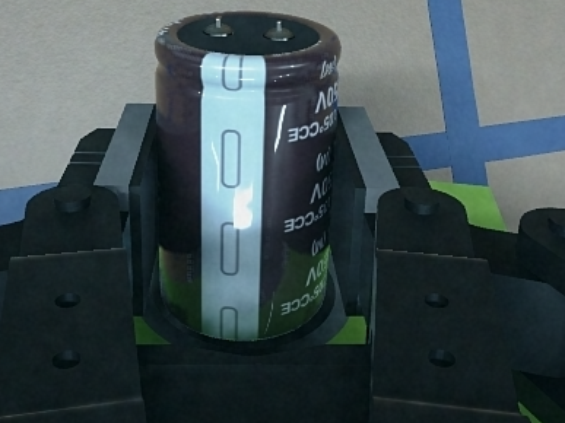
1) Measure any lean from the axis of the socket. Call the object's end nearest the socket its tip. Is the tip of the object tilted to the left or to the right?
The tip is tilted to the right.

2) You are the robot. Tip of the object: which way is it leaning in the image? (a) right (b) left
a

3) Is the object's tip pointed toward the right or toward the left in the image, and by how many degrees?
Toward the right, 3°

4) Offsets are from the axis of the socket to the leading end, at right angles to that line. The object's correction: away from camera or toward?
Away from the camera.

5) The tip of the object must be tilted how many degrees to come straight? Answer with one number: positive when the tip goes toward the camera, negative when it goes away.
-4°
